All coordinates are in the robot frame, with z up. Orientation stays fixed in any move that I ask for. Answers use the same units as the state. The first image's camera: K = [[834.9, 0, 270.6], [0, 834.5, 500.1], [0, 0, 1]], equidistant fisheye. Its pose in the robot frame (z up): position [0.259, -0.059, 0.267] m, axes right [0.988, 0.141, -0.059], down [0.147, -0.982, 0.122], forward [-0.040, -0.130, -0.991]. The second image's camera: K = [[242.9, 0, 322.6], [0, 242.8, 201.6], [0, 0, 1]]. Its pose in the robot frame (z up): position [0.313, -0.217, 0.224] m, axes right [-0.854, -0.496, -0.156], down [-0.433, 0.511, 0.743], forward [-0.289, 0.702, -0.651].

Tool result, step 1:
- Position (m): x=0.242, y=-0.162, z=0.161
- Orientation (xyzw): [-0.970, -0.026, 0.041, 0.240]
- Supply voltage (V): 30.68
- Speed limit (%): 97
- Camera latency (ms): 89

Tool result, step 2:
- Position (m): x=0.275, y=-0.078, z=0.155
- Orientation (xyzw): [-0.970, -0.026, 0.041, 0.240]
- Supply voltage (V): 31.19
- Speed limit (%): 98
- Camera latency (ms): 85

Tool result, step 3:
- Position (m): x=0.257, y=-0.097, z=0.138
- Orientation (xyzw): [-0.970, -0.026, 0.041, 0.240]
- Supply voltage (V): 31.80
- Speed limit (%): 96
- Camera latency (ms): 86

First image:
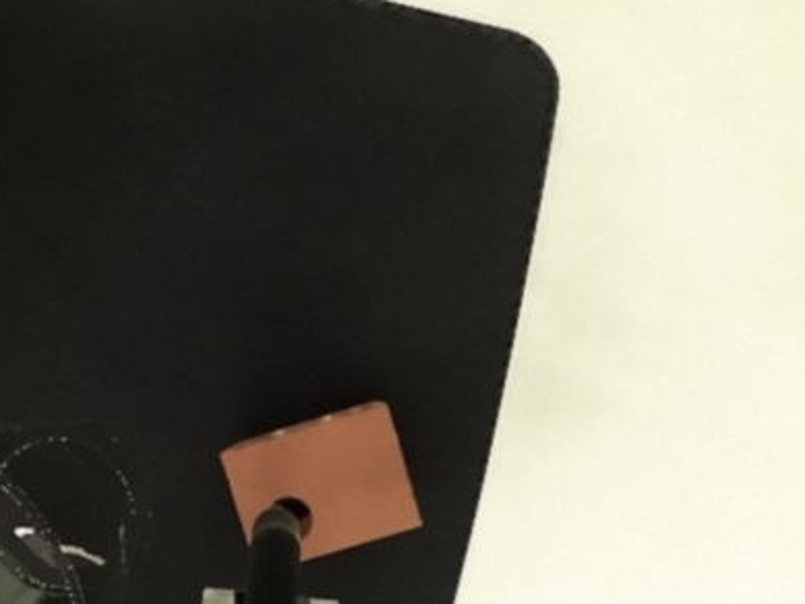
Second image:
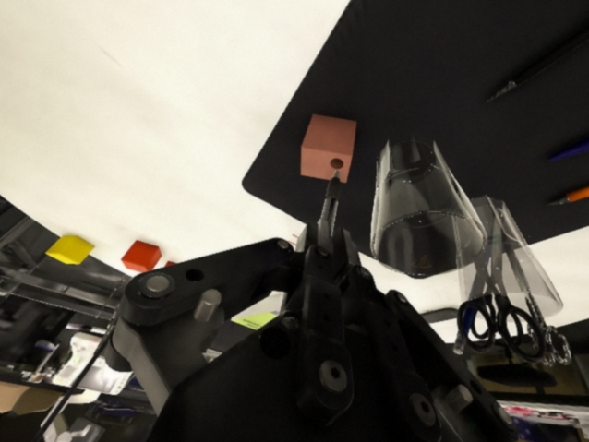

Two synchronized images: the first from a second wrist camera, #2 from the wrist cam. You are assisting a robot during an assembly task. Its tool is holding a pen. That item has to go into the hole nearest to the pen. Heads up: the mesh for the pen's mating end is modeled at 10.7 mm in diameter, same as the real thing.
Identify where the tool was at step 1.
x=0.242, y=-0.162, z=0.161
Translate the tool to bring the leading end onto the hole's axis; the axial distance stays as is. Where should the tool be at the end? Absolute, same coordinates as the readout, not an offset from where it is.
x=0.260, y=-0.100, z=0.138
